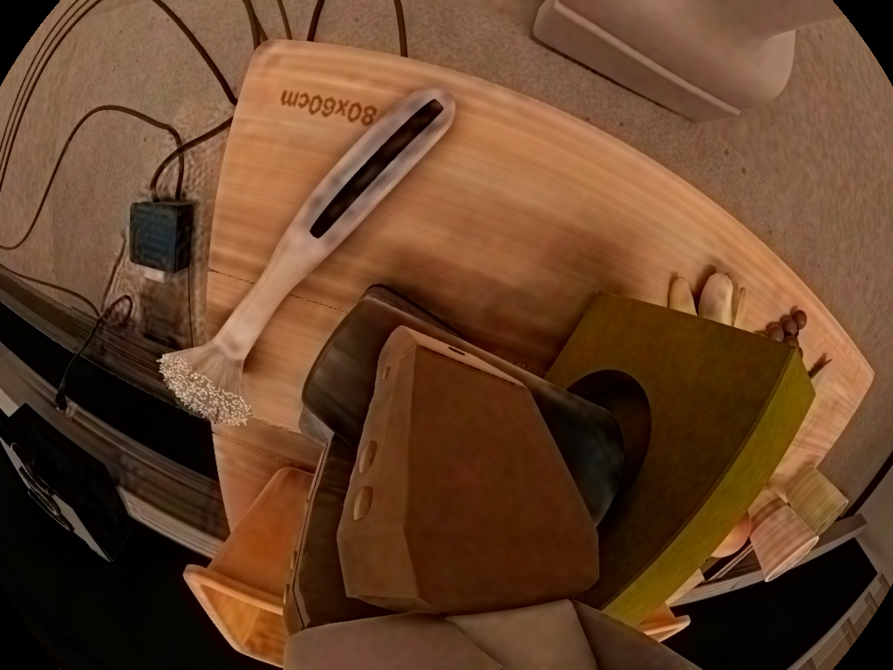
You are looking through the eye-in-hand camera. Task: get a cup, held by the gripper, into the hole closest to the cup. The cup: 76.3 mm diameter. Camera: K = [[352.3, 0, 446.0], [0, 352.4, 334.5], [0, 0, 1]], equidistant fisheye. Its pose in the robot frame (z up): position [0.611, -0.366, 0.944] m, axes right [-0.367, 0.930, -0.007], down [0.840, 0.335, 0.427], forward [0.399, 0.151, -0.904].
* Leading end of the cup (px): [557, 482]
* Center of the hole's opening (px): [581, 444]
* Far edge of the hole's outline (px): [538, 428]
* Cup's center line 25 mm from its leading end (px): [512, 458]
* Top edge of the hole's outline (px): [613, 368]
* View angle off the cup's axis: 57°
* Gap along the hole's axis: 6 mm
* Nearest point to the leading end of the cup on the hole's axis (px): [571, 439]
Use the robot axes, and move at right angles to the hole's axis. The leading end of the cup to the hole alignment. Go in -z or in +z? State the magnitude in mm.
15 mm -z
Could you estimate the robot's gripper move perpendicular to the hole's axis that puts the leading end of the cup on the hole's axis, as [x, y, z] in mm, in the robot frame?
[-14.0, 2.8, -14.5]
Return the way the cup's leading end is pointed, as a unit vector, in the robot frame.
[0.18, 0.97, 0.14]
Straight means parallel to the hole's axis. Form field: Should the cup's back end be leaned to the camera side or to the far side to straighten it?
The back end should be leaned 7° to the camera side.
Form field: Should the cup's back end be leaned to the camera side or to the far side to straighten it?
The back end should be leaned 7° to the camera side.
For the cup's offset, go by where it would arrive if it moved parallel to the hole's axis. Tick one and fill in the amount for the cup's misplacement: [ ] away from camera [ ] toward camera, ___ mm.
Toward camera, 5 mm
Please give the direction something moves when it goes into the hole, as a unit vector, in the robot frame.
[0.20, 0.98, 0.00]
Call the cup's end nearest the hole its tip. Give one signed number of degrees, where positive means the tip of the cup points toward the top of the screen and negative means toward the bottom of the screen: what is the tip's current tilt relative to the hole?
-3
